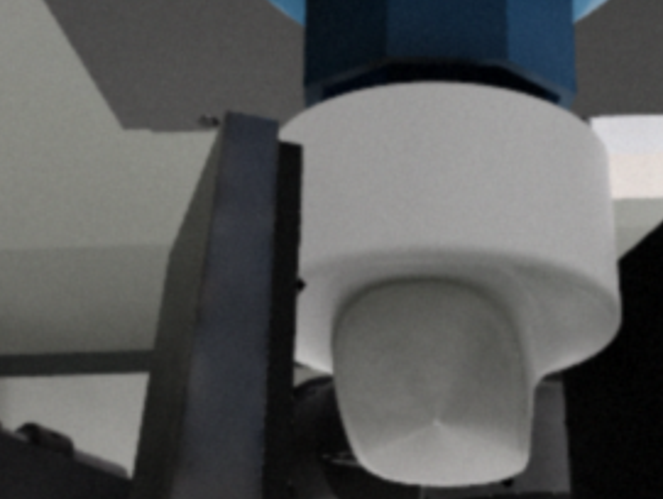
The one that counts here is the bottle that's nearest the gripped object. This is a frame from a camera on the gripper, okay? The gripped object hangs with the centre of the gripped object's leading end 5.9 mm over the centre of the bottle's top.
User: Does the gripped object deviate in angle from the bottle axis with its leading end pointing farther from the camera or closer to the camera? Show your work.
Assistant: If it were straight, the gripped object would be seen about 71° from end-on
It's seen about 63° from end-on
Its rear end leans 71 - 63 = 8° closer to the camera, so its leading end points farther from the camera
Answer: Farther

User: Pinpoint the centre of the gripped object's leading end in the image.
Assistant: [440, 170]

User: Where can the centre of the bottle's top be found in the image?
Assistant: [438, 111]

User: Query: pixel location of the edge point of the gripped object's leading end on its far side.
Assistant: [440, 240]

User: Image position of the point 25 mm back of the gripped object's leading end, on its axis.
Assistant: [437, 431]

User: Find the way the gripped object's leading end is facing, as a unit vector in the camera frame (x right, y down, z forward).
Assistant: [-0.01, -0.92, 0.40]

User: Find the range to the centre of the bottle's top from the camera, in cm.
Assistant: 12.1 cm

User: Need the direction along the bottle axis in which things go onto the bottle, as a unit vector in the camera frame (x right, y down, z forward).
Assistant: [-0.02, -0.96, 0.26]

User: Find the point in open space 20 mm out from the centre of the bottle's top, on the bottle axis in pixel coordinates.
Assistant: [440, 318]

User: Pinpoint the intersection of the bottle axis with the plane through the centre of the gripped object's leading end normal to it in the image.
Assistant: [438, 170]

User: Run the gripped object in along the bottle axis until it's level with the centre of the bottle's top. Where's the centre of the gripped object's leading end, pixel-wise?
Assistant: [439, 112]
